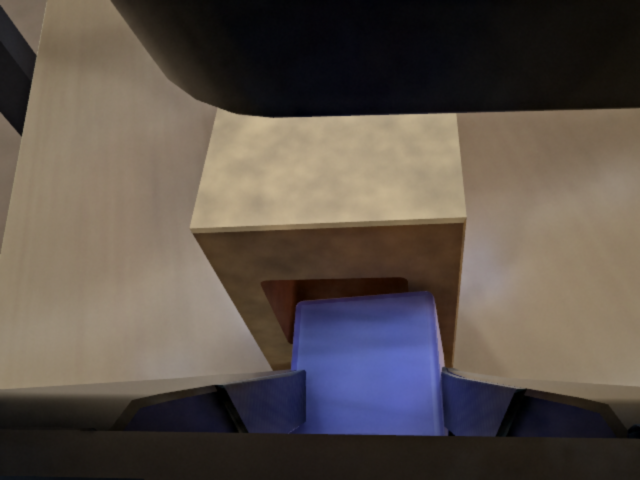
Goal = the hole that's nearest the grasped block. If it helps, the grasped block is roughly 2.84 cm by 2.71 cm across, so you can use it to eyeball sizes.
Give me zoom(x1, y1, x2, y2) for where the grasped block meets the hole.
zoom(220, 110, 590, 480)
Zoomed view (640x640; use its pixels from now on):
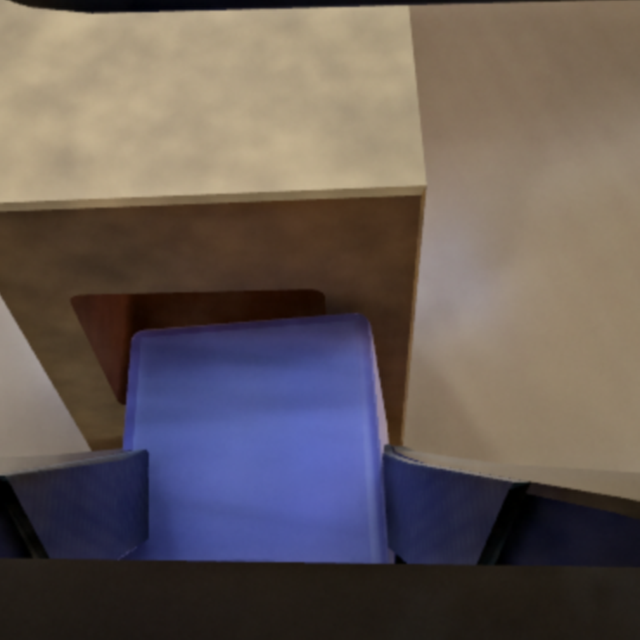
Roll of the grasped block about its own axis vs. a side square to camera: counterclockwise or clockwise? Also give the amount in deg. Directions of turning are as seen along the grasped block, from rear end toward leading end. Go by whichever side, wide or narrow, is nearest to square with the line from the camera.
Counterclockwise, 9°
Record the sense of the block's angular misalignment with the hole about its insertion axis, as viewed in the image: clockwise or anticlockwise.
anticlockwise
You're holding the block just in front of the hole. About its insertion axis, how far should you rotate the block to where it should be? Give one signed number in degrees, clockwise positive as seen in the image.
+5°
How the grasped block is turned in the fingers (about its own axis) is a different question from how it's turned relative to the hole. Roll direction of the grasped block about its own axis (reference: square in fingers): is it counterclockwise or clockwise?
Counterclockwise
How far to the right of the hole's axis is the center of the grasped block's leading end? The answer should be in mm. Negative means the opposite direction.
6.9
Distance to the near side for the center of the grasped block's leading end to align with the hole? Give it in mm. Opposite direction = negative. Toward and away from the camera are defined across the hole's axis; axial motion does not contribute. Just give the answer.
3.3
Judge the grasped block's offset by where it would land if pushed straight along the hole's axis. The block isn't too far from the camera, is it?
Yes, it is.
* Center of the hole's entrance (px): (209, 354)
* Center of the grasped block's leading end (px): (266, 374)
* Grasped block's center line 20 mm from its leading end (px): (267, 537)
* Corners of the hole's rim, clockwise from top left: (66, 295), (324, 288), (331, 404), (119, 405)
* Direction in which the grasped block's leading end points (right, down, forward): [0.05, -0.81, 0.58]
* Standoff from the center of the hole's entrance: 0.8 mm
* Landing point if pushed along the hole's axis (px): (266, 368)
